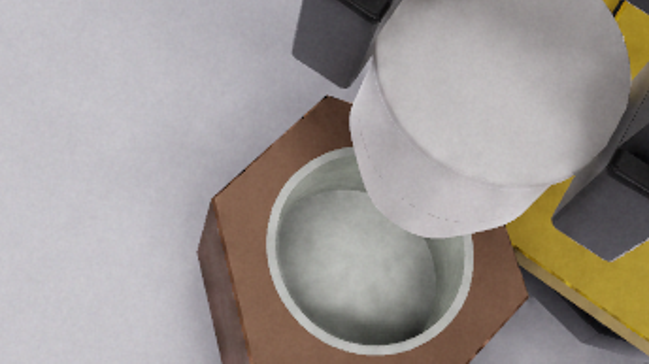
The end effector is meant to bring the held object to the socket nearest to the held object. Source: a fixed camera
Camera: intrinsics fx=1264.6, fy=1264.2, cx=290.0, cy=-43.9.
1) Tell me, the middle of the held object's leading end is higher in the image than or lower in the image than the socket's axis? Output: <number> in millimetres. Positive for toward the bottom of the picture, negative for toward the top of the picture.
-8.3

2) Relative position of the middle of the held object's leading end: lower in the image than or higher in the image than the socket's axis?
higher

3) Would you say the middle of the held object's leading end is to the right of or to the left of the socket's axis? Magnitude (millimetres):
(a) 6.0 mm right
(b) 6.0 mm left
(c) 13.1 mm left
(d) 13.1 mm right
a

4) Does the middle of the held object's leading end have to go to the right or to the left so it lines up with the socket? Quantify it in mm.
6.0 mm left

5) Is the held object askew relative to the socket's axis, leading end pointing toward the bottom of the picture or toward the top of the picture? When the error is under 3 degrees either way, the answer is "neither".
neither

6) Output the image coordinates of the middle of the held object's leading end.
[446, 142]

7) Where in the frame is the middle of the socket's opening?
[370, 246]

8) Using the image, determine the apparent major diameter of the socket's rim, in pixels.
197

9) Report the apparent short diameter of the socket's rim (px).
183

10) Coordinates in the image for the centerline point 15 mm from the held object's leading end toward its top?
[477, 97]

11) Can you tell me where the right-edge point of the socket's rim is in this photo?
[465, 249]

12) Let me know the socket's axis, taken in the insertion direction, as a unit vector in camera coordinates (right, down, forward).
[-0.13, 0.46, 0.88]

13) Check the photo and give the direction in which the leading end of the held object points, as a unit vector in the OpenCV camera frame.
[-0.11, 0.45, 0.89]

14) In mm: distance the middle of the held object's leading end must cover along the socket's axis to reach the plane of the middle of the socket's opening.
16.4 mm

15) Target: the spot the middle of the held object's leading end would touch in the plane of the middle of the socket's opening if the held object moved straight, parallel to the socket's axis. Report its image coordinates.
[415, 183]

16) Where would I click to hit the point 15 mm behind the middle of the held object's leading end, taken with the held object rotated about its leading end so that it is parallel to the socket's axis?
[480, 96]
